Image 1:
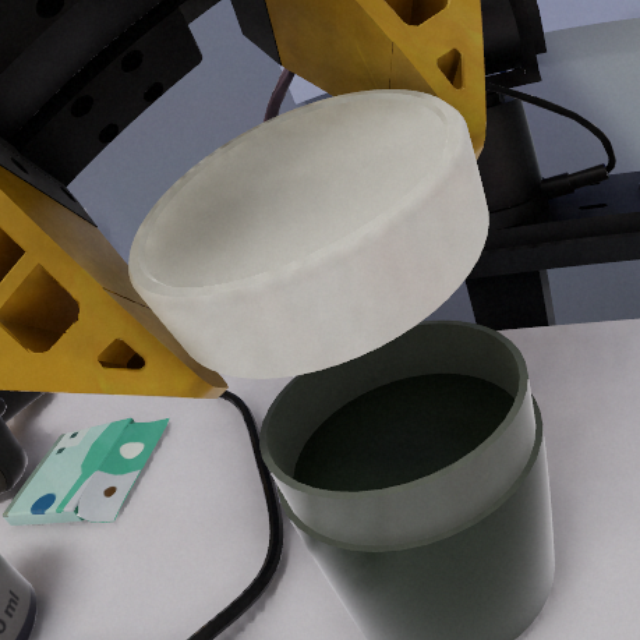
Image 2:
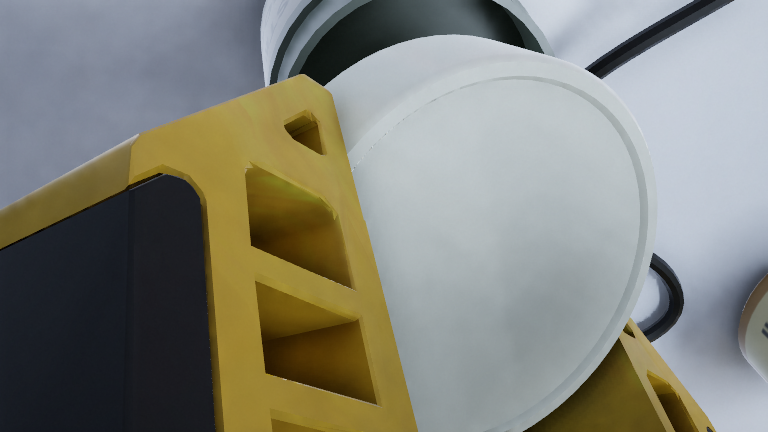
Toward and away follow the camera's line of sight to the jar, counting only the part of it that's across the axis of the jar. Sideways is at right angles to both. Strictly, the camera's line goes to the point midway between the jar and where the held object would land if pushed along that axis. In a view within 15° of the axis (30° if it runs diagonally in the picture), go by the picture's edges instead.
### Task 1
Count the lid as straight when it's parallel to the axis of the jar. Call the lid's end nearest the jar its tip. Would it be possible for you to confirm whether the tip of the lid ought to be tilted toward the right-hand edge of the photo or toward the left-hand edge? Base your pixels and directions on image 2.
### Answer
It ought to be tilted toward the right-hand edge.

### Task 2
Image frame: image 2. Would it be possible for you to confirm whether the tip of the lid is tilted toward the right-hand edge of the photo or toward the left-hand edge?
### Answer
It is tilted toward the left-hand edge.

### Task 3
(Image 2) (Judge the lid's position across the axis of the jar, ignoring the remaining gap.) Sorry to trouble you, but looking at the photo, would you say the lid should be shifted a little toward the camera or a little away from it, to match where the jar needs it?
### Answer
toward

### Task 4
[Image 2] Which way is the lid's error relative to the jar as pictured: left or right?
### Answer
Left
